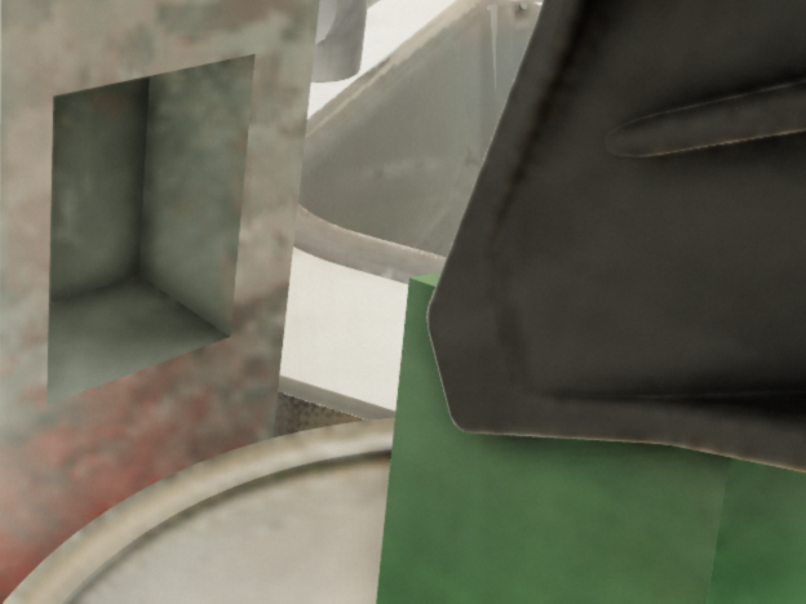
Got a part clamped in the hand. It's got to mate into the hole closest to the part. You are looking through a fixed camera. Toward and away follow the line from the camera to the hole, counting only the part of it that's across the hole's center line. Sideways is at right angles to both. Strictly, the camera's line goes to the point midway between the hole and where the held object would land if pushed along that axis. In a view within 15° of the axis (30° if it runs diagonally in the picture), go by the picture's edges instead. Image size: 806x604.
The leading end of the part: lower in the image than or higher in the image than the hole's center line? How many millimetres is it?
0.2 mm higher
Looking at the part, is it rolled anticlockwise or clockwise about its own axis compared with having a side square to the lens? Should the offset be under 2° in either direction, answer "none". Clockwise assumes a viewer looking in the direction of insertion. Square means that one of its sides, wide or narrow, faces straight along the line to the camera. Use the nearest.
anticlockwise
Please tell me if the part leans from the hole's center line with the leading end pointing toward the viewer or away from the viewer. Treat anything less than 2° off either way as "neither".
away
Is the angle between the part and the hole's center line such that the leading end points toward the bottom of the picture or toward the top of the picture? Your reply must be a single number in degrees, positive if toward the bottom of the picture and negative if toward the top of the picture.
+7.4
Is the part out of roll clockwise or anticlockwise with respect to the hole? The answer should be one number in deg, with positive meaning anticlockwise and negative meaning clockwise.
-7.8
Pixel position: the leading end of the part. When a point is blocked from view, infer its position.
(477, 435)
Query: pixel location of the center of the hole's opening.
(151, 229)
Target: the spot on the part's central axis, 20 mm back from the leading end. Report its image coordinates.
(631, 503)
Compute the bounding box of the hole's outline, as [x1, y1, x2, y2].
[46, 53, 255, 405]
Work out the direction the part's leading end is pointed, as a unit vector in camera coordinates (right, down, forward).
[-0.68, -0.23, 0.70]
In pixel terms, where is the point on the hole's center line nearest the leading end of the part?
(475, 437)
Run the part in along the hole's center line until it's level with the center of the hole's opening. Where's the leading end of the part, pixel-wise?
(152, 228)
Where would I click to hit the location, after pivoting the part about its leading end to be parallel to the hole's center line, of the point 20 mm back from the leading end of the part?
(628, 532)
